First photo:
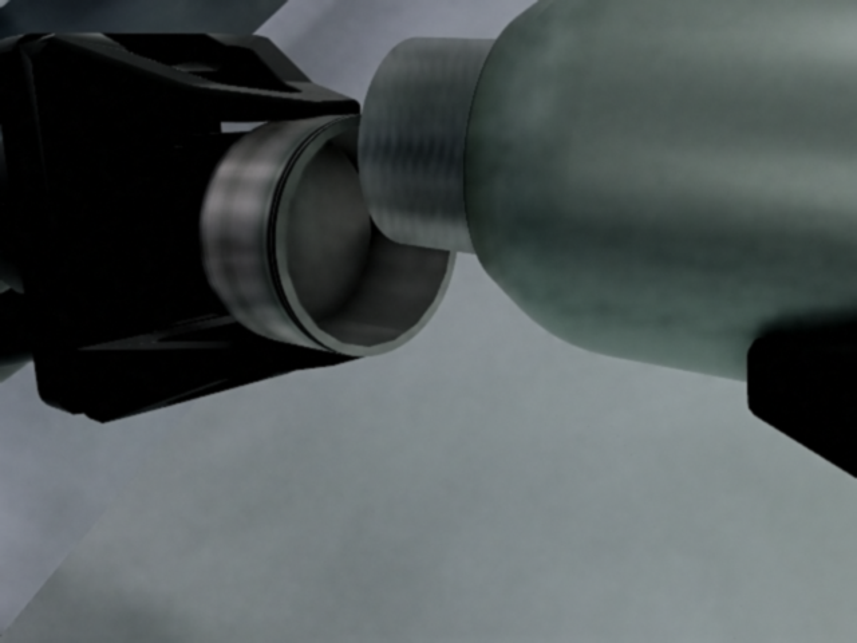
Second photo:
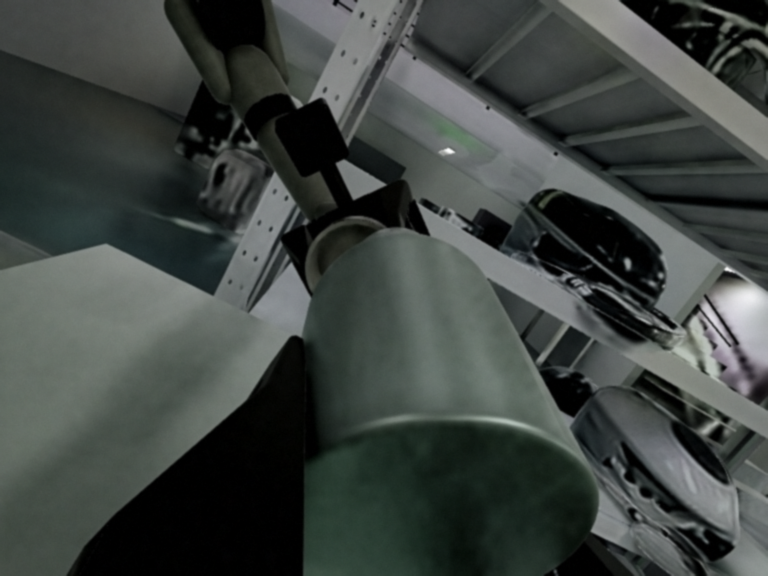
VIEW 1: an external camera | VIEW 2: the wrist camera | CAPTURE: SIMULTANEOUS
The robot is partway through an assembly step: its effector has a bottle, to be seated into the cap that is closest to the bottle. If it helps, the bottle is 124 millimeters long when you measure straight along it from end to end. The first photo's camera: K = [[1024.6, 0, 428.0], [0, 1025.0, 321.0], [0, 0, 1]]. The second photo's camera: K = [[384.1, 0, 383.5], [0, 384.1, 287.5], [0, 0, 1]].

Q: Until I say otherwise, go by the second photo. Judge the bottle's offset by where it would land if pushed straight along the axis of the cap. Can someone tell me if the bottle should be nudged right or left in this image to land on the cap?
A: It should be nudged left.
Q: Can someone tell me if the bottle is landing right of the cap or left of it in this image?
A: It's landing right of it.
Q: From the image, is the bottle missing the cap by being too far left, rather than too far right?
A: No
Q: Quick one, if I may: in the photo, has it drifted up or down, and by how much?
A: Up, 3.0 mm
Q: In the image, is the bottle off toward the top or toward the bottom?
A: Top
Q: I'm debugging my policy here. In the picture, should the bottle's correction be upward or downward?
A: Downward
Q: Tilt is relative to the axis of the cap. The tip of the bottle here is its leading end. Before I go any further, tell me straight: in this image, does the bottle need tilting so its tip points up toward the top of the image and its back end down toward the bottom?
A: No
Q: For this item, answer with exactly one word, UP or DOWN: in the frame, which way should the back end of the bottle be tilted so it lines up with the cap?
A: UP
